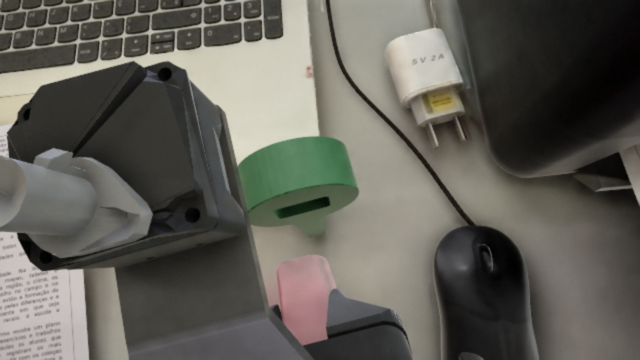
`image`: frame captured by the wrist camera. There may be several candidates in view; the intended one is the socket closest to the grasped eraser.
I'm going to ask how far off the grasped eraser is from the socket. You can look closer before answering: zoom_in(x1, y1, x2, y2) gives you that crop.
zoom_in(170, 120, 410, 360)
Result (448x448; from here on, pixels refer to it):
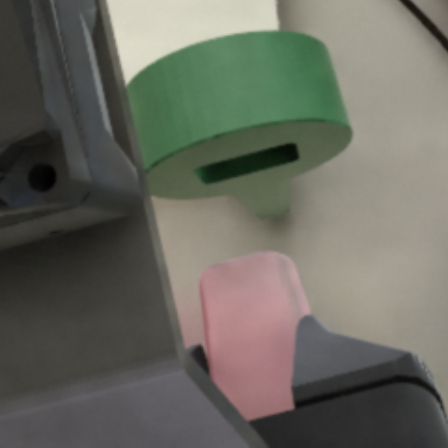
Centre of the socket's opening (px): (248, 164)
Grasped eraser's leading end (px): (243, 259)
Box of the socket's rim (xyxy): [191, 141, 300, 185]
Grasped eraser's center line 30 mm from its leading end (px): (271, 380)
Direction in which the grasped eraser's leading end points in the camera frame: [-0.24, -0.92, 0.31]
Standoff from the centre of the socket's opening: 24.2 mm
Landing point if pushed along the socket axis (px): (222, 169)
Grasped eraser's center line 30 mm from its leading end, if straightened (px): (271, 380)

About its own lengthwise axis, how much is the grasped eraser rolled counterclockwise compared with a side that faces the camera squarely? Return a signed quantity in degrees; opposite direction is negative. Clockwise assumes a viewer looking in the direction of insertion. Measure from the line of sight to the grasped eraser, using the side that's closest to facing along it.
15

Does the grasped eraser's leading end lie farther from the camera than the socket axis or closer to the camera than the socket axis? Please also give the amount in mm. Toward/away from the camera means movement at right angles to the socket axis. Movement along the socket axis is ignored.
Closer, 0.6 mm

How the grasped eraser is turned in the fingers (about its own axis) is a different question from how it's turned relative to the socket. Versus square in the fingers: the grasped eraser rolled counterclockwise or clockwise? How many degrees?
Counterclockwise, 6°

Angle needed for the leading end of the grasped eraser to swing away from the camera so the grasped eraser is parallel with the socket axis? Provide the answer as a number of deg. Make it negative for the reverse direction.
1

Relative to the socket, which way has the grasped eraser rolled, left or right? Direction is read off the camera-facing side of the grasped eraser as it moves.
Left

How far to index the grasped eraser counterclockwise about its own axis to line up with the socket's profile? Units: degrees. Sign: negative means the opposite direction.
-9
